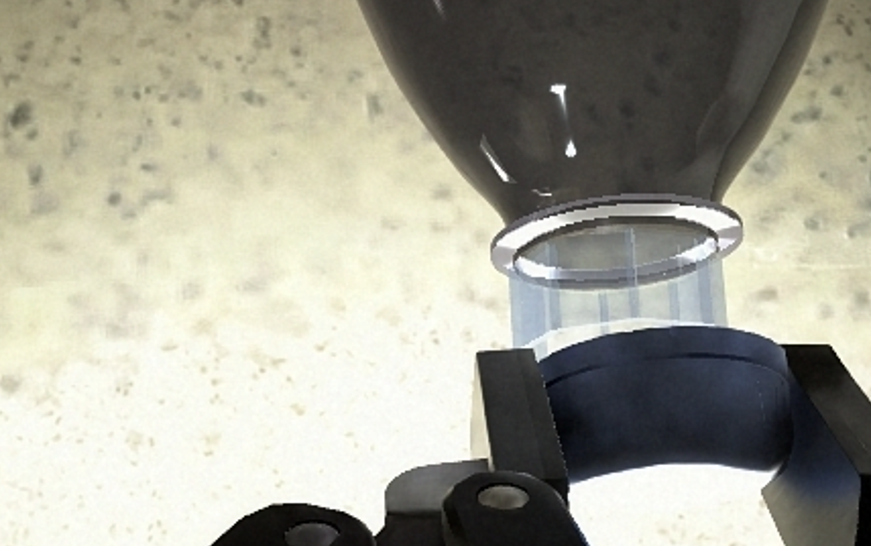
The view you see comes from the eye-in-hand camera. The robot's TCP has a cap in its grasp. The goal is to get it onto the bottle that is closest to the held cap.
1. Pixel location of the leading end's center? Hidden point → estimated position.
(652, 370)
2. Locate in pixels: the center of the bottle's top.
(621, 349)
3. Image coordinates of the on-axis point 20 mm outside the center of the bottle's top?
(631, 506)
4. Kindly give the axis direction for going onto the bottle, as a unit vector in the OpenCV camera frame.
[-0.02, -0.97, 0.23]
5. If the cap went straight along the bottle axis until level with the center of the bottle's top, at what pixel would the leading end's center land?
(650, 346)
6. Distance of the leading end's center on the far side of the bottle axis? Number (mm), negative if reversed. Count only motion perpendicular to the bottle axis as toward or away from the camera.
-0.2
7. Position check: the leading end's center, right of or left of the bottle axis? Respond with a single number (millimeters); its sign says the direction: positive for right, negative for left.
3.6
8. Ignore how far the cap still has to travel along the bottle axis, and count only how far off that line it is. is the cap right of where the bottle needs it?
yes
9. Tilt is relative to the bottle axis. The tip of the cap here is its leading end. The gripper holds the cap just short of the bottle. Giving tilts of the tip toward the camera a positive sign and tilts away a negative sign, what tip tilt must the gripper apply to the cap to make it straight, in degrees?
+4°
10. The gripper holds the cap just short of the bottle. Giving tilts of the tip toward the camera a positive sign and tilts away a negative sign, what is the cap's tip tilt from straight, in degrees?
-4°
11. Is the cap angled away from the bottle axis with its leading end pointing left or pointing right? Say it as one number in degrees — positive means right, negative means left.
-1
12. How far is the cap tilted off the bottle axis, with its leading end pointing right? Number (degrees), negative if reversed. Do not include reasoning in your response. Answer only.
-1
